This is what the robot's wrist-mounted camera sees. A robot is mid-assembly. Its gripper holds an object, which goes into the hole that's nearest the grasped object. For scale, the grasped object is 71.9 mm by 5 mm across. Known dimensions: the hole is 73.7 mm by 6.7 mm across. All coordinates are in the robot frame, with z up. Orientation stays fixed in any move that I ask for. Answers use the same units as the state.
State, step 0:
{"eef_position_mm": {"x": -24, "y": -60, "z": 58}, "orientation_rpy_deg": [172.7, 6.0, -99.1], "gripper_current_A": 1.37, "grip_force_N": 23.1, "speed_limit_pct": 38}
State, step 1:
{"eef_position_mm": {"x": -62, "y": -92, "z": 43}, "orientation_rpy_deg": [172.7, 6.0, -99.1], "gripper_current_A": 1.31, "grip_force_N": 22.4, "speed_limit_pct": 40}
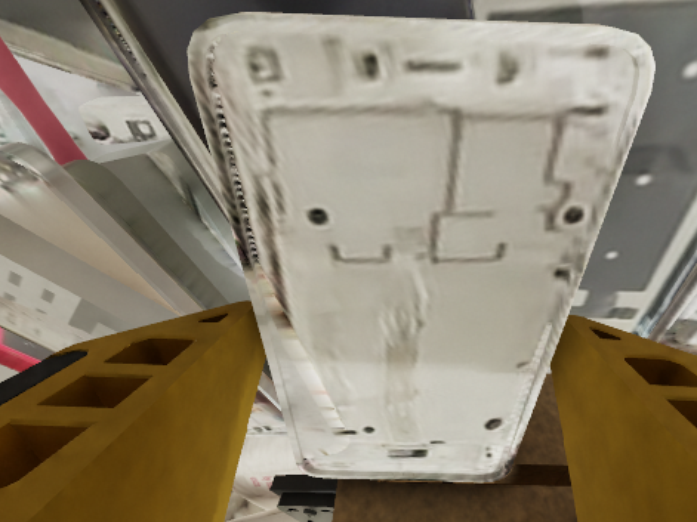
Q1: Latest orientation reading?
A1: [172.7, 6.0, -99.1]

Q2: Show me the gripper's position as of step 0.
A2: {"x": -24, "y": -60, "z": 58}
